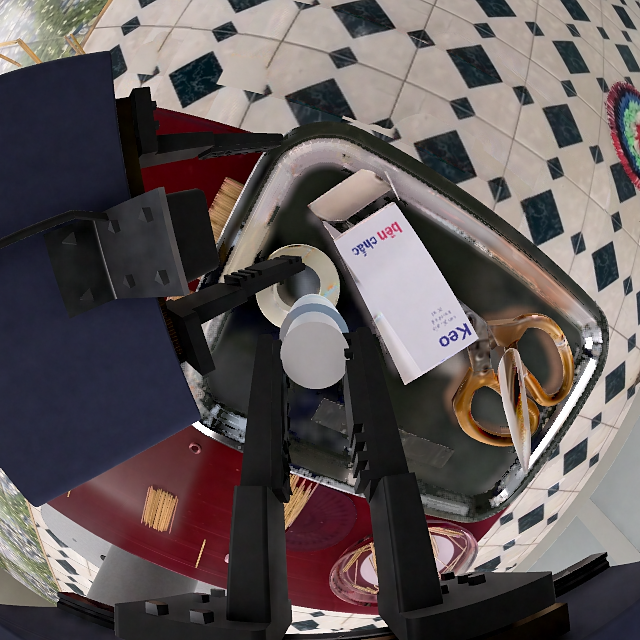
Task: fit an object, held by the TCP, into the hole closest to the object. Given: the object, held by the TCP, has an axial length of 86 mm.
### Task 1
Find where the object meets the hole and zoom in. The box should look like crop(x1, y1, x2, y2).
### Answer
crop(220, 210, 390, 380)
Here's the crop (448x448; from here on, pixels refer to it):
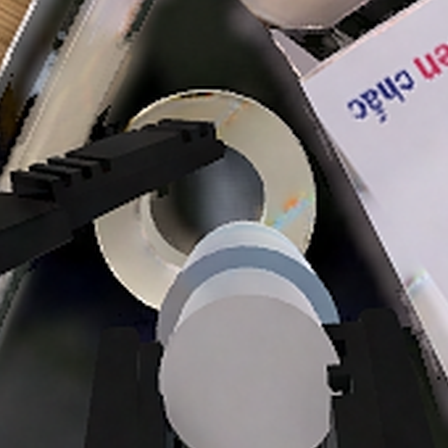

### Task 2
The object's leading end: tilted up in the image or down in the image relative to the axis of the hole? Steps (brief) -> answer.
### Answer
Leading end at (246, 276)
50 mm back along its center line: (247, 319)
If it were straight, that would be at (249, 354)
The difference has a component of 34.2 px up in the image
At about 7.31 px/mm, that's 34.2 / 7.31 = 4.7 mm
Its back end leans asin(4.7 / 50) = 5° that way, so its leading end points down in the image
Final answer: down

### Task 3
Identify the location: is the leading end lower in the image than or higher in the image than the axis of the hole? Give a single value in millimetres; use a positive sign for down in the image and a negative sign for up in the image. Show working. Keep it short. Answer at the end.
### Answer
Leading end at (246, 276), hole at (203, 207)
Gap along the axis ≈ 20.0 mm
Pushed straight in, it lands at (245, 257)
Its miss has a component of 50.3 px down in the image
Scale that way ≈ 4.69 px/mm
Offset = 50.3 / 4.69 = 10.7 mm
Final answer: 10.7

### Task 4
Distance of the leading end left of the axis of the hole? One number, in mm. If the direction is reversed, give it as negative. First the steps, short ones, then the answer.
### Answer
Leading end at (246, 276), hole at (203, 207)
Gap along the axis ≈ 20.0 mm
Pushed straight in, it lands at (245, 257)
Its miss has a component of 41.9 px right
Scale that way ≈ 4.75 px/mm
Offset = 41.9 / 4.75 = 8.8 mm
Final answer: -8.8

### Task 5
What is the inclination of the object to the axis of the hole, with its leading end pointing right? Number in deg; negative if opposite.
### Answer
0

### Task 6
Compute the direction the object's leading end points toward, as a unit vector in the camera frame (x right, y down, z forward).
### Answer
[-0.02, -0.13, 0.99]

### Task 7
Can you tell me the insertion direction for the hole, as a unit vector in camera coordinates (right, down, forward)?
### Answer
[-0.03, -0.22, 0.97]

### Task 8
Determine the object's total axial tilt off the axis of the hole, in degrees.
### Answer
5°
